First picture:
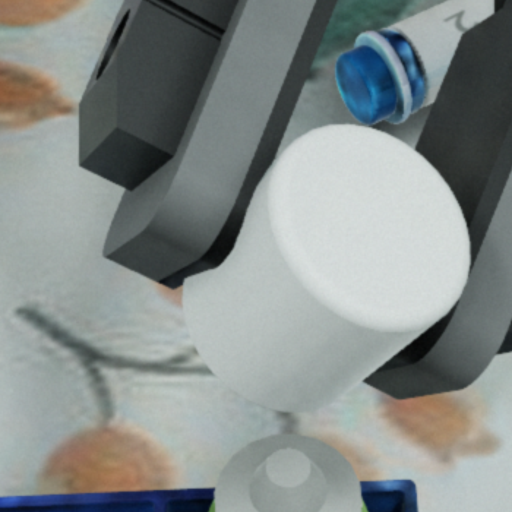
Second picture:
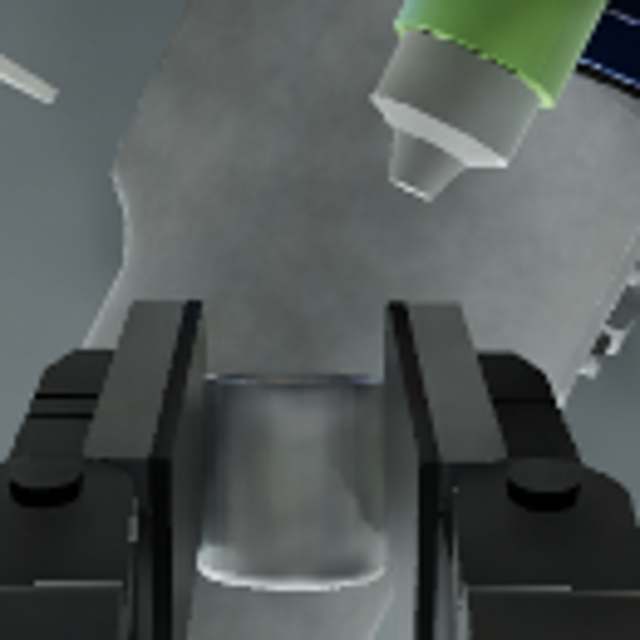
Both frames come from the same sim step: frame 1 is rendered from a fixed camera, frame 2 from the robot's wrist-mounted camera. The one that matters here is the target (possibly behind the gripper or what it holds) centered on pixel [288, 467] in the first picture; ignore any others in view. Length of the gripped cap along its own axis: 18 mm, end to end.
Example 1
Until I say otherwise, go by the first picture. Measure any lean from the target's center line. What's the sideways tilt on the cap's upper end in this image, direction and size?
Right, 25.9°

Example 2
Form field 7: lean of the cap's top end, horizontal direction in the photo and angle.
Right, 25.9°

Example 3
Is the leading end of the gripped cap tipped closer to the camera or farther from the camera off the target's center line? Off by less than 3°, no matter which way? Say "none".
farther

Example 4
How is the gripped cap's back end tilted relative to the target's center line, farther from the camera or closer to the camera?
closer

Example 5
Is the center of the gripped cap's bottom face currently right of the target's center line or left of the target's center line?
left

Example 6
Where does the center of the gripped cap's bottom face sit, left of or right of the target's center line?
left

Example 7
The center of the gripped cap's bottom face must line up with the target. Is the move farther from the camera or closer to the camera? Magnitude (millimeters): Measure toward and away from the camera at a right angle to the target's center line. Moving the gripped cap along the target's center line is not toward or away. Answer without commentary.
3 mm closer

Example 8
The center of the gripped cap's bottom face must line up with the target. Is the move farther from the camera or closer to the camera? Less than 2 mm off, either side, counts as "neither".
closer
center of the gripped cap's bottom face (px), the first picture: (276, 318)
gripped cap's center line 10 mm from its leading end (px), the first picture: (329, 268)
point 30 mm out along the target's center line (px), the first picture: (288, 290)
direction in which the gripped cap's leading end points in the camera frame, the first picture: [-0.48, 0.33, 0.81]
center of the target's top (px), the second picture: (409, 189)
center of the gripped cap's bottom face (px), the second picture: (293, 377)
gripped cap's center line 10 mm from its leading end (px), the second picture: (292, 483)
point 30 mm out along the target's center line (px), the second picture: (269, 463)
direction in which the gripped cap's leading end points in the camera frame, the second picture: [0.01, -0.99, 0.11]
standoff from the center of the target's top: 21 mm
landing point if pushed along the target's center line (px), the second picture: (395, 178)
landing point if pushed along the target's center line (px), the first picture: (277, 440)
